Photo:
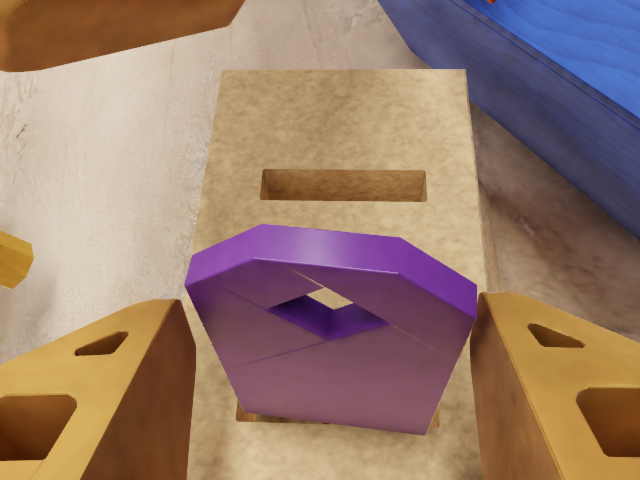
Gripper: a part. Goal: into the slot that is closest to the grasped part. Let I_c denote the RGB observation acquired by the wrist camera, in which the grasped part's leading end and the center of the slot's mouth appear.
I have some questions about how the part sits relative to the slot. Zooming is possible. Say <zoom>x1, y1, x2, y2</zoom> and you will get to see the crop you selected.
<zoom>160, 100, 540, 480</zoom>
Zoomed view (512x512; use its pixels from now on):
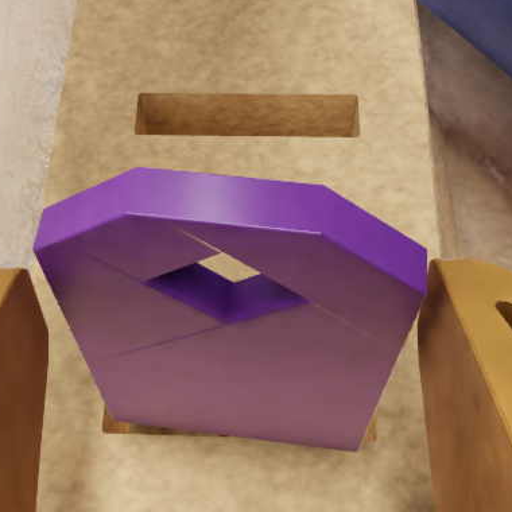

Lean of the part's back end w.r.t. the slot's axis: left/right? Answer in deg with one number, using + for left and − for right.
-1

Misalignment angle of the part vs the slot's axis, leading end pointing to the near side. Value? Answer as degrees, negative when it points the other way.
+1

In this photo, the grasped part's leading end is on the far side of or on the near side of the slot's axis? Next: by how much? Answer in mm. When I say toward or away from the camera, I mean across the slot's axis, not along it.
Near side, 2.5 mm

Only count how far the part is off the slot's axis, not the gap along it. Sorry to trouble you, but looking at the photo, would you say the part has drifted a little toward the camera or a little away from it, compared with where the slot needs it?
toward

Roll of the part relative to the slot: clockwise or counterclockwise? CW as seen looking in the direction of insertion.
Clockwise

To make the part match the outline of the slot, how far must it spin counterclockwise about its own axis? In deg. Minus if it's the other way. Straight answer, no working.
+5

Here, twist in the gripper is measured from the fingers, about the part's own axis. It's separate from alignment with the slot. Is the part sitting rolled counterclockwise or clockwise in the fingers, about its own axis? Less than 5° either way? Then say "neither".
Clockwise

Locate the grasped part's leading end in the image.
(235, 419)

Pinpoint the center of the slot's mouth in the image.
(238, 405)

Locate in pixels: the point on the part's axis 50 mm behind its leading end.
(228, 268)

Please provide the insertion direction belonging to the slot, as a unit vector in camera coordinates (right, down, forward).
[0.04, 0.51, 0.86]

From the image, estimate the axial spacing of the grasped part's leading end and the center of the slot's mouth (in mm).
1.4 mm

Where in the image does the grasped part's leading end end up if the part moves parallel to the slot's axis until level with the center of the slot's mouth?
(235, 422)
